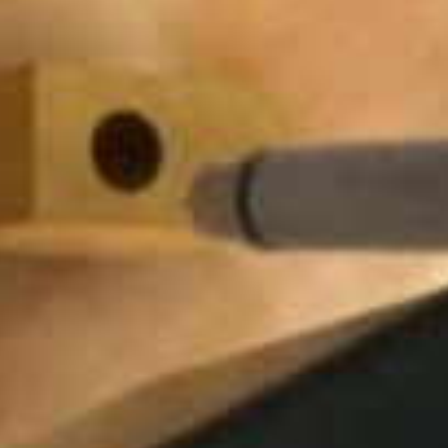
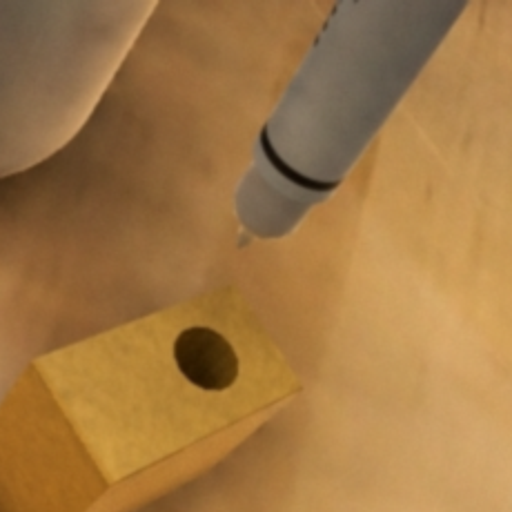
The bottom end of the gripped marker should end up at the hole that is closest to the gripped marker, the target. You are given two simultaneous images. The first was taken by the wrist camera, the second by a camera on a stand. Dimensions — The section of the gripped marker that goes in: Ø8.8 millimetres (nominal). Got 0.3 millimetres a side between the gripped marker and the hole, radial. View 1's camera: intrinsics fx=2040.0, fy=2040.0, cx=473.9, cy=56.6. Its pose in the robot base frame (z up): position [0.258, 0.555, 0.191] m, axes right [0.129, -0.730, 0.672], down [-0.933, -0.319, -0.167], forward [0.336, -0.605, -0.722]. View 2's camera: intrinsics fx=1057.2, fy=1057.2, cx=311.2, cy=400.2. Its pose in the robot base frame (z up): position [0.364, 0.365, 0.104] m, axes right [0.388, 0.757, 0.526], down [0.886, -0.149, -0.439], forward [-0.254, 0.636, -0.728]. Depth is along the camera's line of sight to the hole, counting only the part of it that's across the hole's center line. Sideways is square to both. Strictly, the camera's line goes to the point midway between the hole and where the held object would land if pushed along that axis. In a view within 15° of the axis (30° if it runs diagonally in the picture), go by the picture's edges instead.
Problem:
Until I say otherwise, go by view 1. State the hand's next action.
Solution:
Swing the gripped marker's tail end 5.0° toward the top of the picture, pivoting on its leading end. Shift the gripped marker 6.8 mm toward the top of the picture and 4.4 mm further from the camera. Then push it straight in.
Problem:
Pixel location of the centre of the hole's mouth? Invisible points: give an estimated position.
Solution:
(126, 151)
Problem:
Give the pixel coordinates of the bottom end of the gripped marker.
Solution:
(179, 204)
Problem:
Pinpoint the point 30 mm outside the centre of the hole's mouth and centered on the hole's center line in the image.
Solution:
(290, 111)
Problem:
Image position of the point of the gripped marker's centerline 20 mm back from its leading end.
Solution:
(300, 198)
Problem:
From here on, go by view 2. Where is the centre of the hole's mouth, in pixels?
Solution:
(206, 358)
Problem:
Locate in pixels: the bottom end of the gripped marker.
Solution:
(239, 246)
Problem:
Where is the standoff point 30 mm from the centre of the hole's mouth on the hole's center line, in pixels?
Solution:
(332, 228)
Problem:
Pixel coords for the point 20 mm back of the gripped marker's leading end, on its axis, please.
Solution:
(315, 134)
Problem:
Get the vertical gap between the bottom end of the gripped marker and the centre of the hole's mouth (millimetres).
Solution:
13.9
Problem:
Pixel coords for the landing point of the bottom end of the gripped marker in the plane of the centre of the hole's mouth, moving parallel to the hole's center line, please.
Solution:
(189, 303)
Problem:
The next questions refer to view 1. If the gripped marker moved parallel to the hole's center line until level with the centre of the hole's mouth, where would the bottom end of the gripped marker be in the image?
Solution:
(107, 219)
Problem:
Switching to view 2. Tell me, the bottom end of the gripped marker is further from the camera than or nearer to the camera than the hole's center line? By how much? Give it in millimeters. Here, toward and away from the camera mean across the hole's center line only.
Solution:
4.9 mm further
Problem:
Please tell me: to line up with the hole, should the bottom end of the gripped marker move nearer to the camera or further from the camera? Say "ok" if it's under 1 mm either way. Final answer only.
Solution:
Nearer
